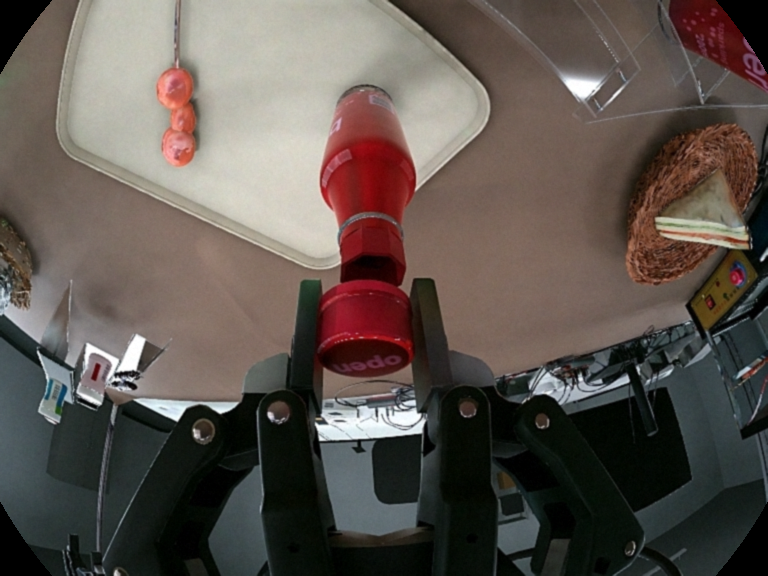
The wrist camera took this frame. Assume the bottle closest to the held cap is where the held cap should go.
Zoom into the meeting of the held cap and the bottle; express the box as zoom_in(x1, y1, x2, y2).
zoom_in(250, 200, 480, 430)
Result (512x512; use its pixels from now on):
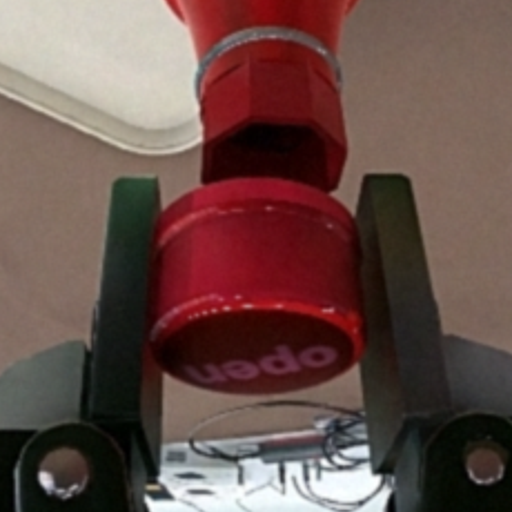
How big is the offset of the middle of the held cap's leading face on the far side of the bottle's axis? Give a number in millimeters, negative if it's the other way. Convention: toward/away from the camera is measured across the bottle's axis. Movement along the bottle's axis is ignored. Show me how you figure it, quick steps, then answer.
Leading end at (255, 246), bottle at (273, 167)
Gap along the axis ≈ 16.3 mm
Pushed straight on, it lands at (252, 159)
Its miss has a component of 9.4 px to the near side
Scale that way ≈ 4.24 px/mm
Offset = 9.4 / 4.24 = 2.2 mm
So: -2.2
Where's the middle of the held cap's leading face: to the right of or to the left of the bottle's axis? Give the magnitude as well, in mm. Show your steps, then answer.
Leading end at (255, 246), bottle at (273, 167)
Gap along the axis ≈ 16.3 mm
Pushed straight on, it lands at (252, 159)
Its miss has a component of 20.0 px left
Scale that way ≈ 6.42 px/mm
Offset = 20.0 / 6.42 = 3.1 mm
So: 3.1 mm left
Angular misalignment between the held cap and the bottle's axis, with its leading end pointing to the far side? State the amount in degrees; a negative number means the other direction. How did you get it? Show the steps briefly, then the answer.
If it were straight, the held cap would be seen about 56° from end-on
It's seen about 54° from end-on
Its rear end leans 56 - 54 = 2° to the near side, so its leading end points to the far side
So: +2
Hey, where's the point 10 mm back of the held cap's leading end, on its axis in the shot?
(256, 308)
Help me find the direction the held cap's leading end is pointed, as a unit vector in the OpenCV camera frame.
[-0.05, -0.77, 0.64]
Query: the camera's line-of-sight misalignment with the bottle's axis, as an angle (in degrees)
49
